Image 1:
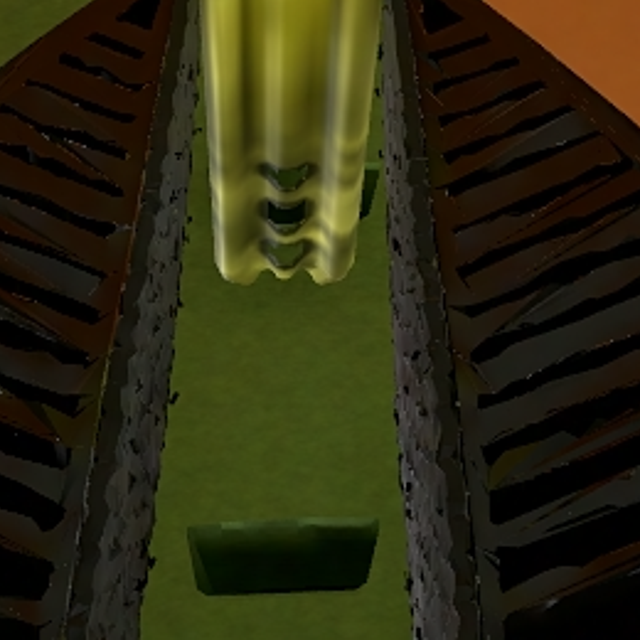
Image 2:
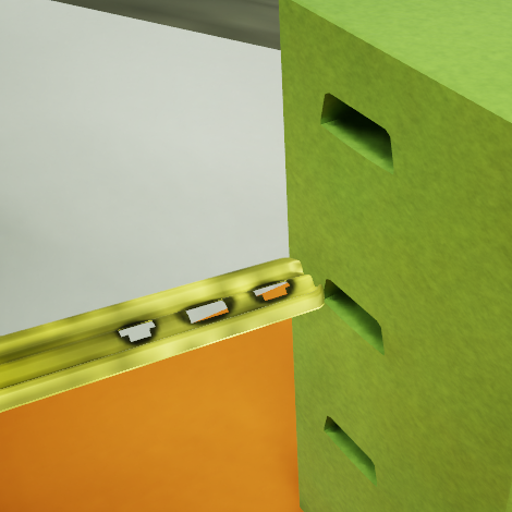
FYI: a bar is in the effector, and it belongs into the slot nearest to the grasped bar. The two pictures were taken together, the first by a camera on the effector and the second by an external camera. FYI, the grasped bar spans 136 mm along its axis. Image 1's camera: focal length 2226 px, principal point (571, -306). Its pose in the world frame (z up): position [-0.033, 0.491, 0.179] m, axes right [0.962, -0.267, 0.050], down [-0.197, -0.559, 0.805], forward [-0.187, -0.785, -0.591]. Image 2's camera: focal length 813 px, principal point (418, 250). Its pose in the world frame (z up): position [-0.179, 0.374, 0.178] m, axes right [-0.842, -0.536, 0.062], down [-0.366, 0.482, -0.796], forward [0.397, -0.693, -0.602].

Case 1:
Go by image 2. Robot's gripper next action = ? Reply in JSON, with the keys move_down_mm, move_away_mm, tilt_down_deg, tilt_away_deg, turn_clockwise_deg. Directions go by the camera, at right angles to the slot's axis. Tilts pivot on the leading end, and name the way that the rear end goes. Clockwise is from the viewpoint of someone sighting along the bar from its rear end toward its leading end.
{"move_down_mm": 8.8, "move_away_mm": 9.0, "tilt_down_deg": 7, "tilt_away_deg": 0, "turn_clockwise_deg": 0}
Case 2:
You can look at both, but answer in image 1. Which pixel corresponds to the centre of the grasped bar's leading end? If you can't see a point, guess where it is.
(284, 275)
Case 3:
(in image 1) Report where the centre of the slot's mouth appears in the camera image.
(292, 192)
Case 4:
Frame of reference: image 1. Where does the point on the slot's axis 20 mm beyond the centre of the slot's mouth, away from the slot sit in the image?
(276, 108)
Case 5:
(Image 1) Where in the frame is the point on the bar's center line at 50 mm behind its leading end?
(289, 84)
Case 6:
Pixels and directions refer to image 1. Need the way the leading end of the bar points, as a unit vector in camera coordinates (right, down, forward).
[-0.12, 0.53, 0.84]
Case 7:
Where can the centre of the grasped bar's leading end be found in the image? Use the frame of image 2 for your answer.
(310, 277)
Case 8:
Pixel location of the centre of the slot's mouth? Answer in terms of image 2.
(352, 314)
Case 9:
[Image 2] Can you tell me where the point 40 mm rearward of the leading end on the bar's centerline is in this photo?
(53, 354)
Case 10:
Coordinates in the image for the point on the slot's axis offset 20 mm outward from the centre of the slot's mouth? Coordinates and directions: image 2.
(255, 362)
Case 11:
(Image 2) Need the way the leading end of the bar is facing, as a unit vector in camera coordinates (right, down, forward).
[0.80, -0.25, 0.54]
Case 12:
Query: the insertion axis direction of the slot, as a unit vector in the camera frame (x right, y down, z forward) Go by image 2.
[0.76, -0.36, 0.55]
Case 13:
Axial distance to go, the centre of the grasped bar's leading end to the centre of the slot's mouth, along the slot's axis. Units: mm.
8.7 mm
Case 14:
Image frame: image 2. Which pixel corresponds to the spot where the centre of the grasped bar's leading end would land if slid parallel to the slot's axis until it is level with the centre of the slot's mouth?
(352, 258)
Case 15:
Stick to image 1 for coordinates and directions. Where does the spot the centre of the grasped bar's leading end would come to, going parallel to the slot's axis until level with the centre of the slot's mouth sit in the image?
(291, 308)
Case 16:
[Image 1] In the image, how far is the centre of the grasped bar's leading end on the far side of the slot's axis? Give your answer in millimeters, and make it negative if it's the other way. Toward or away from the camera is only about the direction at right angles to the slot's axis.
-12.3
